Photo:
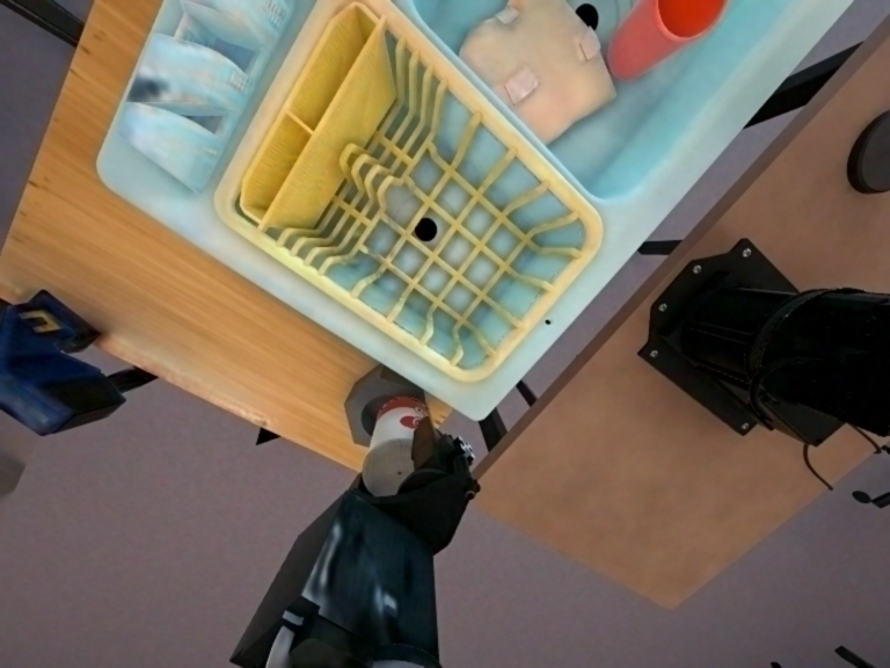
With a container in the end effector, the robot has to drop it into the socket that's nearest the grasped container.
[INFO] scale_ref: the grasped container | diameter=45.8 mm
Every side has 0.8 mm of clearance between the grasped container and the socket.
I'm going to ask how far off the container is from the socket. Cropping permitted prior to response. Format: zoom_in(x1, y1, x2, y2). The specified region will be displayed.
zoom_in(320, 330, 480, 490)
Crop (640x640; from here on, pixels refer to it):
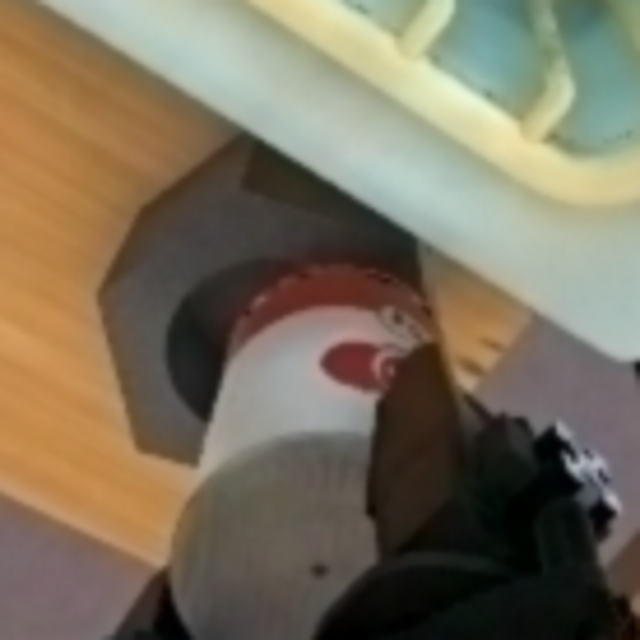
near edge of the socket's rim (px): (287, 258)
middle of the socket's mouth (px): (274, 353)
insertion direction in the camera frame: [-0.08, -0.29, 0.95]
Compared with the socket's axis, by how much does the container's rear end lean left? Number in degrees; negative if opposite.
0
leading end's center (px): (338, 367)
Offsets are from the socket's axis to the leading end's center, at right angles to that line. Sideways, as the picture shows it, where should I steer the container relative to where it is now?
Further left
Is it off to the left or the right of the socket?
right
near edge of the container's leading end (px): (354, 265)
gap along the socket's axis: 16.0 mm
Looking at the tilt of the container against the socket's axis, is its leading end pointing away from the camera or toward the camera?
away
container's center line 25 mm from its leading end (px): (331, 439)
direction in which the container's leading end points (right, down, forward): [-0.10, -0.22, 0.97]
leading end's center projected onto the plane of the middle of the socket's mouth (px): (342, 323)
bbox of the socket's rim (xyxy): [165, 258, 381, 443]
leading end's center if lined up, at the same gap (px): (265, 398)
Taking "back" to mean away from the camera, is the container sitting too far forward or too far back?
too far forward
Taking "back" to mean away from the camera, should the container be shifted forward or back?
back
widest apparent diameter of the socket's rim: 217 px
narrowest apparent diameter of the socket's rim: 184 px
